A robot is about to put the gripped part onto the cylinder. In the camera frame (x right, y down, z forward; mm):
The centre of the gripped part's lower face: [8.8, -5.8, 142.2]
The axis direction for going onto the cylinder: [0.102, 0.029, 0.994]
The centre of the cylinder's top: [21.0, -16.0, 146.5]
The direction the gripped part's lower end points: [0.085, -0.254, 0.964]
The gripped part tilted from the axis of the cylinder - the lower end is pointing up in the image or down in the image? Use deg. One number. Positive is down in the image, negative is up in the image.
-16.3
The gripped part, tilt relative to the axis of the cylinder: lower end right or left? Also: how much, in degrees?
0.7° left
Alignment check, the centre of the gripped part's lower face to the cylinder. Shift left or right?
Right
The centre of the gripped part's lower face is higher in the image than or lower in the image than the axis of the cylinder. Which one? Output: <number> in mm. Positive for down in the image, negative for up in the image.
10.4
